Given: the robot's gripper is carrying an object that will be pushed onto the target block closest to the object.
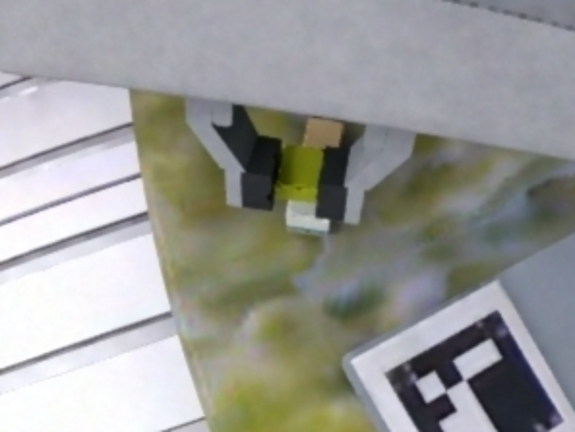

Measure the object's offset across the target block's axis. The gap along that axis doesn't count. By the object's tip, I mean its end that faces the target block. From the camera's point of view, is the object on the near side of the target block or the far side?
The near side.
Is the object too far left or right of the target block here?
left
